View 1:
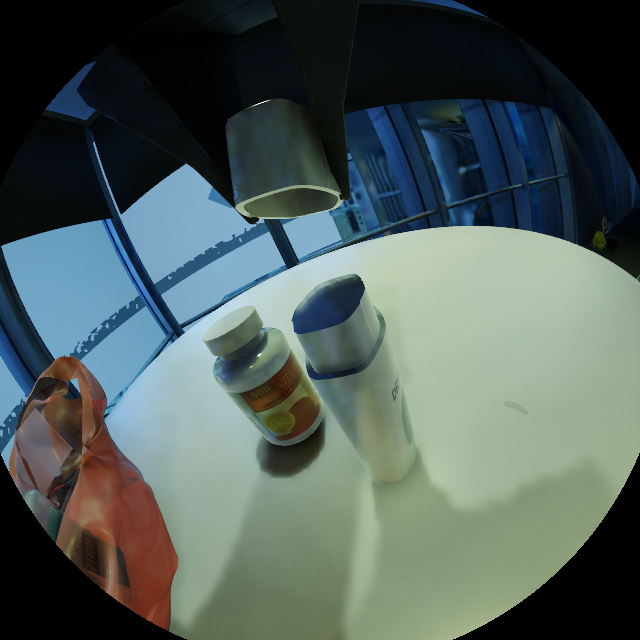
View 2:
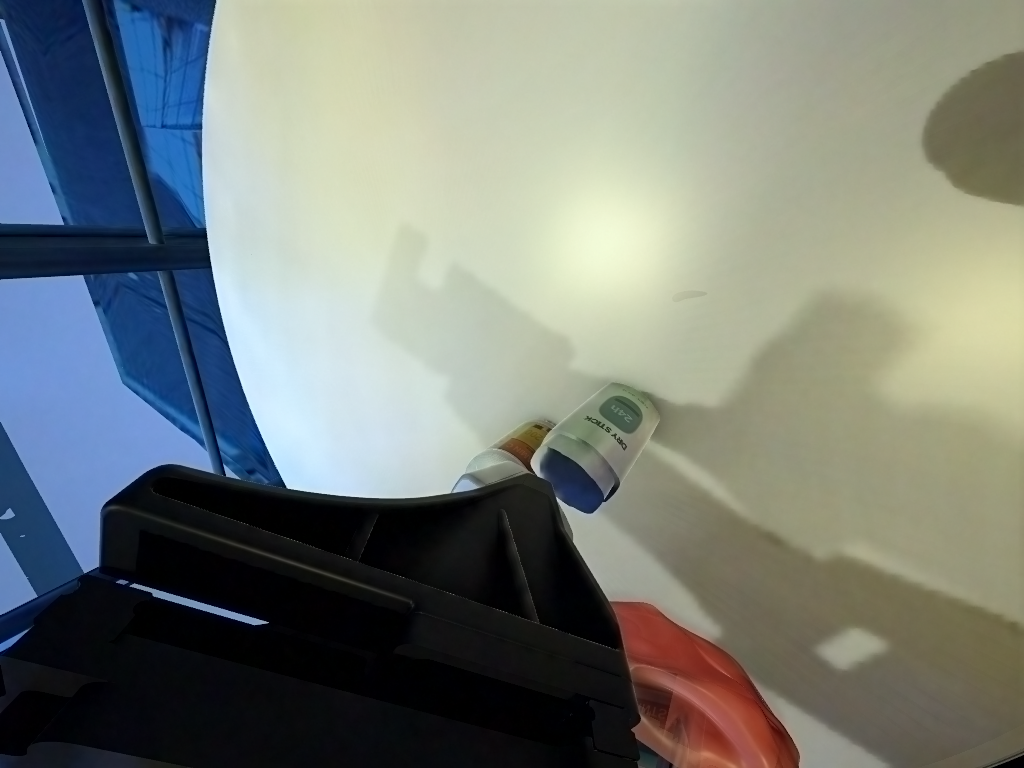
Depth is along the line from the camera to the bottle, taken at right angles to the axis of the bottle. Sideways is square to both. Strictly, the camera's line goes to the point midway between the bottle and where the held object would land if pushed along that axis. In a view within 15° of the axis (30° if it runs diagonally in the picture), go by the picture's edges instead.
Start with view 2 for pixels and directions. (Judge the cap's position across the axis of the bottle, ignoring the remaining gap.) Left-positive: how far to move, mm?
-3 mm
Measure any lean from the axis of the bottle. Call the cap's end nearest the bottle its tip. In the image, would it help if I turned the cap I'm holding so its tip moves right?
No
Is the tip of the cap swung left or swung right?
It's swung right.
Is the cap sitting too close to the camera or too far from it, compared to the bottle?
Too close
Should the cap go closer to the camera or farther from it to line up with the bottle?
Farther
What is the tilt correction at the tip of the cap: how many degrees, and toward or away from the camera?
8° toward the camera
